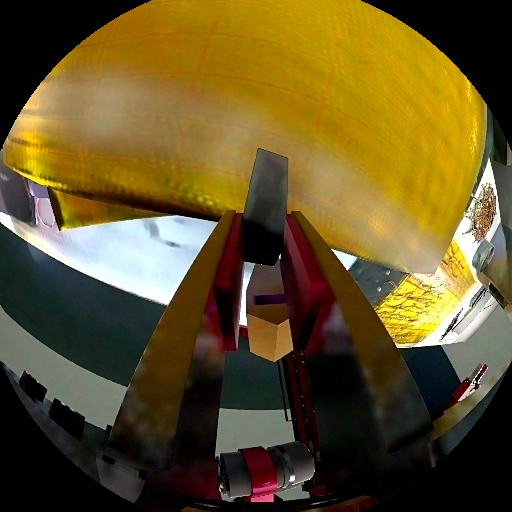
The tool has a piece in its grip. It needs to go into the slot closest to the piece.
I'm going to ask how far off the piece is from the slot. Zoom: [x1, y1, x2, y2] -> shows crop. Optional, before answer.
[120, 120, 380, 380]
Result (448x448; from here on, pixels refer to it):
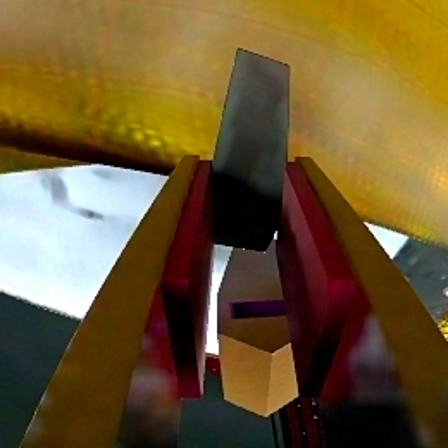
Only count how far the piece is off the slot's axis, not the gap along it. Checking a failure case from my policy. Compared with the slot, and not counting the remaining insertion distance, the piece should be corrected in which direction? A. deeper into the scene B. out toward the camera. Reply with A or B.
A
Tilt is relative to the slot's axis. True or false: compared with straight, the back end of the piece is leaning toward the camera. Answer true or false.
false
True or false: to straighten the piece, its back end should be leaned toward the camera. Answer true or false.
true
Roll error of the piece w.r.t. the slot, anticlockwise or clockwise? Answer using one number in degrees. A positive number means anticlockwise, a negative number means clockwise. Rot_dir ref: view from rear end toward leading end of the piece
-1
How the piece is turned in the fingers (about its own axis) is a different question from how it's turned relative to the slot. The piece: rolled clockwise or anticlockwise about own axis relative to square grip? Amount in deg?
anticlockwise, 1°
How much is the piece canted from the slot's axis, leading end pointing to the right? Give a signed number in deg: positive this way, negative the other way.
-4
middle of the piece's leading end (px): [245, 249]
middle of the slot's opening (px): [265, 308]
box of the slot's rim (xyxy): [232, 299, 298, 318]
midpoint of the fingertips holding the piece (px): [246, 207]
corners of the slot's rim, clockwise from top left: [232, 303], [295, 299], [298, 314], [233, 318]
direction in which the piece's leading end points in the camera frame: [-0.04, 0.87, 0.50]
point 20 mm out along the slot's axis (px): [267, 257]
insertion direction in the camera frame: [0.03, 0.83, 0.56]
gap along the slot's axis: 28.7 mm
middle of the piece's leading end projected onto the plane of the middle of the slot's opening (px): [246, 329]
